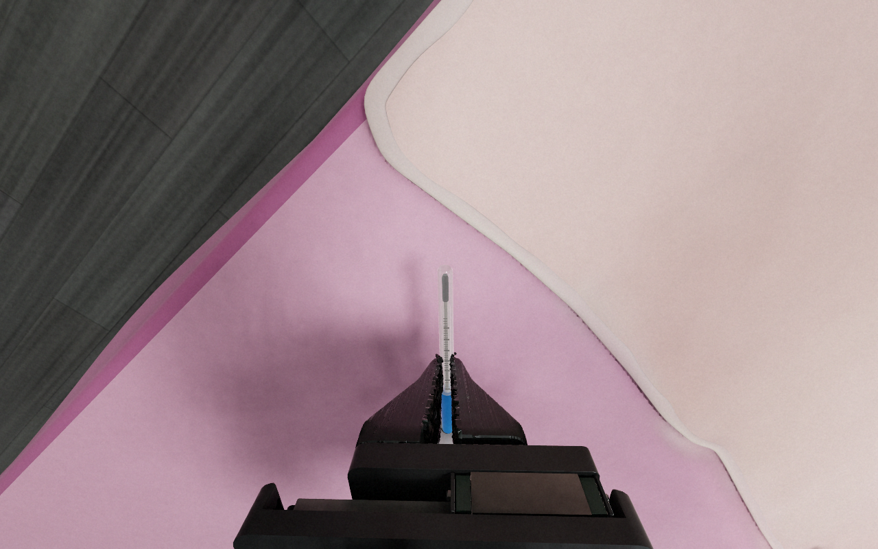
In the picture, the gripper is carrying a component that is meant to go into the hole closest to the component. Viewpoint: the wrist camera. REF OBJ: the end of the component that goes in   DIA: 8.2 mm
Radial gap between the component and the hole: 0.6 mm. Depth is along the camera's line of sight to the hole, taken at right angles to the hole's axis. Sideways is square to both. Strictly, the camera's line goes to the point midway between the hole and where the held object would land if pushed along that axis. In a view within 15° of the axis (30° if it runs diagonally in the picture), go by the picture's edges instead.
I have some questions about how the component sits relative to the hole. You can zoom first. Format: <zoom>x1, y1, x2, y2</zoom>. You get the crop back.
<zoom>390, 380, 490, 480</zoom>
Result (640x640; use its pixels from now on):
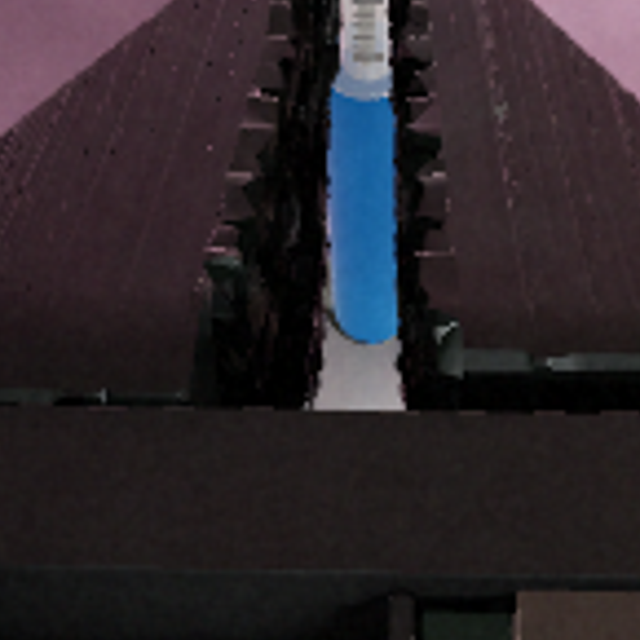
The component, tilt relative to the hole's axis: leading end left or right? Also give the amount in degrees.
right, 14°
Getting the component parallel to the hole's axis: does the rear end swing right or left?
right
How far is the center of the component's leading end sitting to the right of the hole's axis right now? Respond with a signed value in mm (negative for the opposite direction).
1
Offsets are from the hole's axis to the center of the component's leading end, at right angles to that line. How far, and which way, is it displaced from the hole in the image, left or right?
1 mm right
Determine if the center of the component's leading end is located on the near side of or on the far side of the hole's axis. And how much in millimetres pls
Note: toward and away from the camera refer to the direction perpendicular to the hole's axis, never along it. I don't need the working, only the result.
near side, 1 mm
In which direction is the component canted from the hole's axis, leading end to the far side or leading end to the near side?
near side
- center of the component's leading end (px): (372, 309)
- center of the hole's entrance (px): (367, 298)
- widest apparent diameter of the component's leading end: 77 px
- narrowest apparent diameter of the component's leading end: 73 px
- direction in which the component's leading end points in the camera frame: [0.03, 0.82, 0.58]
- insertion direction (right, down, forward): [-0.17, 0.70, 0.69]
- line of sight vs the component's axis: 30°
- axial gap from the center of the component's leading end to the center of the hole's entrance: 1 mm
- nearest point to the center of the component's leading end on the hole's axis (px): (369, 293)
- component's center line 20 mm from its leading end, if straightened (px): (411, 228)
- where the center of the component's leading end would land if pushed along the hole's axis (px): (370, 314)
